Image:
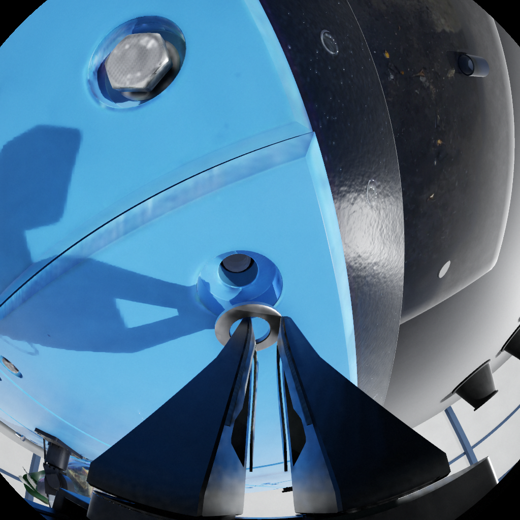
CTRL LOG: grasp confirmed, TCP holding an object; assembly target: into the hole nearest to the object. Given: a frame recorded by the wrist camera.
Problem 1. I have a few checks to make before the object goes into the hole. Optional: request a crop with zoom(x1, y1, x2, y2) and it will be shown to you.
zoom(170, 230, 330, 390)
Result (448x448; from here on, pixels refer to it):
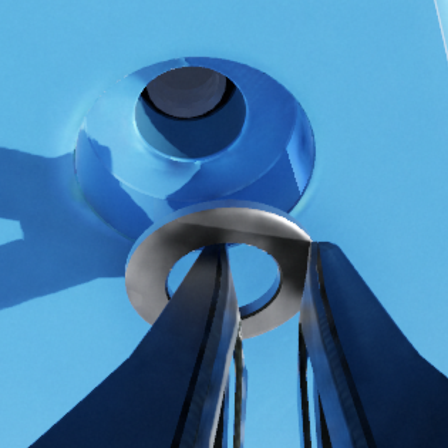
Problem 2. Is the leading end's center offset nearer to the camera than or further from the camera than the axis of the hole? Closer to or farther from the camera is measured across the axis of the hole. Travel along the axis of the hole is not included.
further
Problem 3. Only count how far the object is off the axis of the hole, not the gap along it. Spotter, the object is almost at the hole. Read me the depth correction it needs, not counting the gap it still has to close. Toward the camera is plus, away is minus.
+9.2 mm
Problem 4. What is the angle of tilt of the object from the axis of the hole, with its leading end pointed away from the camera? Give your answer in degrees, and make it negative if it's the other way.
+1
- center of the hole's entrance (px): [195, 165]
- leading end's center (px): [222, 272]
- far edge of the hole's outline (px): [206, 252]
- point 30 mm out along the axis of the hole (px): [209, 302]
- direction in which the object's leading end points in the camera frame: [-0.13, -0.48, 0.87]
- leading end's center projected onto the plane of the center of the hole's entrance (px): [213, 206]
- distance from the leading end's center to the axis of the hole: 9.5 mm
